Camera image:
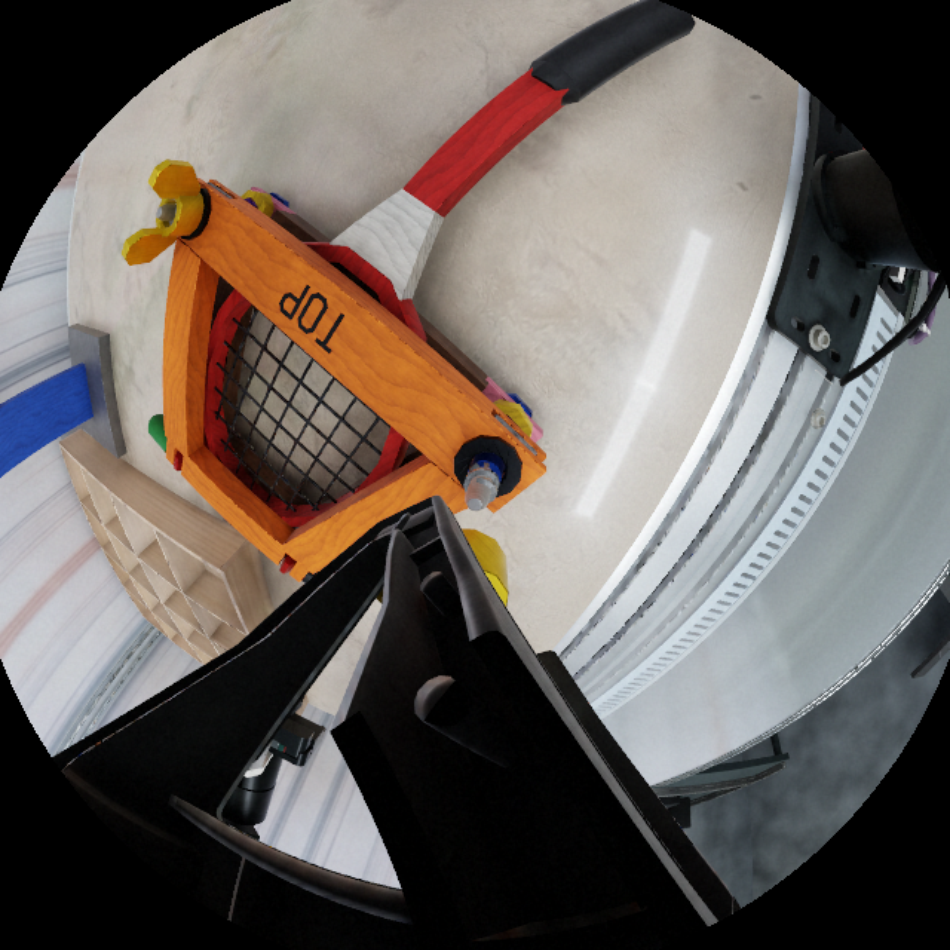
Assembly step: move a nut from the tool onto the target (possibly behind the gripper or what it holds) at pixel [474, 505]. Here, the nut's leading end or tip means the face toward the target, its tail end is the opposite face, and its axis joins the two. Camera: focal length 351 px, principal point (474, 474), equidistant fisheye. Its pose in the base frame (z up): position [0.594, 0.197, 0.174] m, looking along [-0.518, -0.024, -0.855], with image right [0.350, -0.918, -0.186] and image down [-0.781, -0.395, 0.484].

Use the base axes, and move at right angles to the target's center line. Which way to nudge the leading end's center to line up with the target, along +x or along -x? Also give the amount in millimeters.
0.5 mm -x
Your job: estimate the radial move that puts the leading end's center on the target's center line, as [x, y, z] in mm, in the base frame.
[-0.5, 1.8, 0.0]
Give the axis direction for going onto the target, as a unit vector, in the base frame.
[0.00, 0.00, -1.00]
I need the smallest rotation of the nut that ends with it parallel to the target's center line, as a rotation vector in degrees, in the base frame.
[-7, -7, 0]
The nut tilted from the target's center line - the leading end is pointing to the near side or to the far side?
far side
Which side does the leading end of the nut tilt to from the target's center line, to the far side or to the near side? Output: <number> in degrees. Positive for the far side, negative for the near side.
6
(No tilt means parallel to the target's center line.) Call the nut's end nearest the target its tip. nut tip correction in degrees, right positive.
8
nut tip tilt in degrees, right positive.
-8
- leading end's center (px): (463, 562)
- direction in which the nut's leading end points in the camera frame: [0.02, -0.43, 0.90]
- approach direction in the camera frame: [0.19, -0.48, 0.85]
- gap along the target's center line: 26.3 mm
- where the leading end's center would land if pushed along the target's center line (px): (480, 506)
